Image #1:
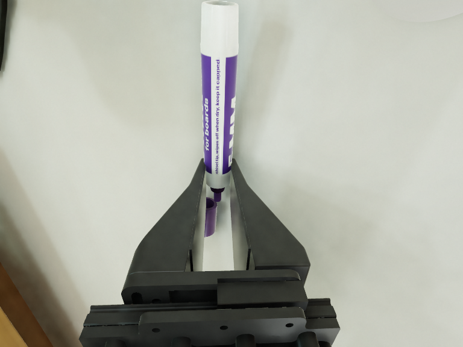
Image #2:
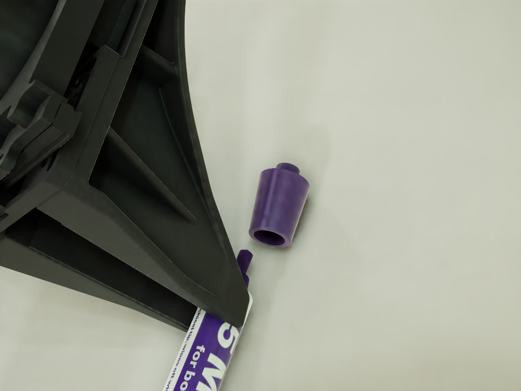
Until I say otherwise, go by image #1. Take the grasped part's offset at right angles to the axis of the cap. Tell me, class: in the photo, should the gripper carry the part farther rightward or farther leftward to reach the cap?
It should carry it farther leftward.

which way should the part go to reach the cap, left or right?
left

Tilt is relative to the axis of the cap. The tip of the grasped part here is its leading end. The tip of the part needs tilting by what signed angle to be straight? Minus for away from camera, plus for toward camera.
+10.5°

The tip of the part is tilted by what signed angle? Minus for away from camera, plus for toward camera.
-10.5°

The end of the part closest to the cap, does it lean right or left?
It leans right.

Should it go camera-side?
No.
